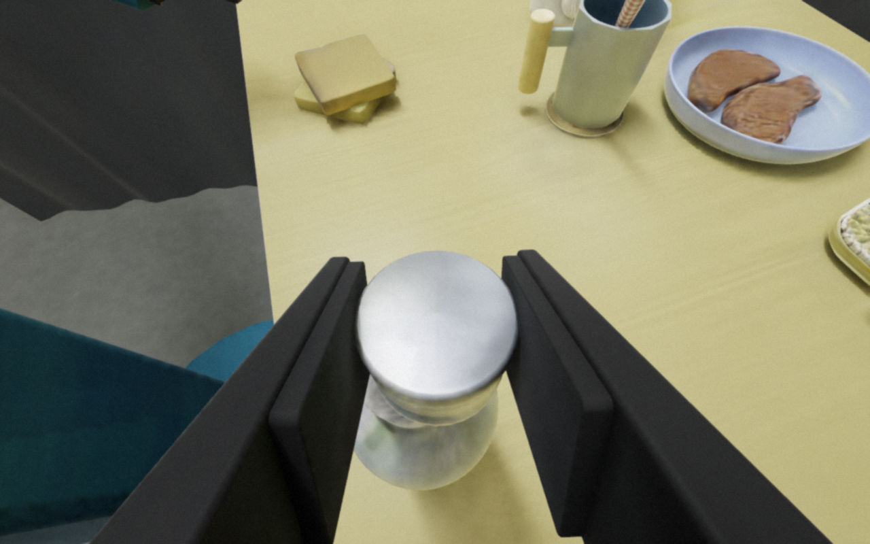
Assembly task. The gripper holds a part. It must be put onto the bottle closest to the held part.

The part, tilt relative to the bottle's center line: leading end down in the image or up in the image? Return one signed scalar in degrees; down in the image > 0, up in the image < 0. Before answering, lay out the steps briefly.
Leading end at [437, 357]
20 mm back along its center line: [436, 319]
If it were straight, that would be at [433, 329]
The difference has a component of 11.0 px up in the image
At about 5.42 px/mm, that's 11.0 / 5.42 = 2.0 mm
Its rear end leans asin(2.0 / 20) = 6° that way, so its leading end points down in the image
=> 6
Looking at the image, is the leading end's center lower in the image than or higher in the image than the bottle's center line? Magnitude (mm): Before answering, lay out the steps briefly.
Leading end at [437, 357], bottle at [404, 367]
Gap along the axis ≈ 15.9 mm
Pushed straight on, it lands at [439, 372]
Its miss has a component of 5.0 px down in the image
Scale that way ≈ 3.81 px/mm
Offset = 5.0 / 3.81 = 1.3 mm
=> lower, 1.3 mm
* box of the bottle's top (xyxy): [354, 320, 454, 422]
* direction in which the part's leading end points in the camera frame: [0.02, 0.55, 0.83]
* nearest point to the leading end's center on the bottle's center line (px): [396, 352]
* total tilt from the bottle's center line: 6 degrees
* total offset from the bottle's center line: 9.5 mm
